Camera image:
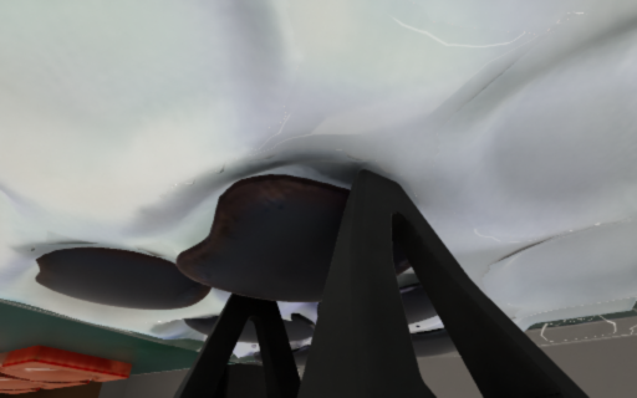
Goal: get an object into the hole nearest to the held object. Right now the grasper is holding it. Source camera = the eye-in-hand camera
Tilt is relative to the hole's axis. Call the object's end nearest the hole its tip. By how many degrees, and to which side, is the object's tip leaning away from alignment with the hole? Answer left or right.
1.5 degrees, left
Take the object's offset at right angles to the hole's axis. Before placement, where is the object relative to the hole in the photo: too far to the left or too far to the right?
It's too far to the left.
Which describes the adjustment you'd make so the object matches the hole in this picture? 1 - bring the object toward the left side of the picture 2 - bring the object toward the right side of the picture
2
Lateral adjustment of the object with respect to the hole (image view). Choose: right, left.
Right
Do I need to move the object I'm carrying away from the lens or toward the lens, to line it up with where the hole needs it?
I need to move it away from the lens.
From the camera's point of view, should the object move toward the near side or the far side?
Toward the far side.
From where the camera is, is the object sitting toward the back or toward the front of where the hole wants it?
front
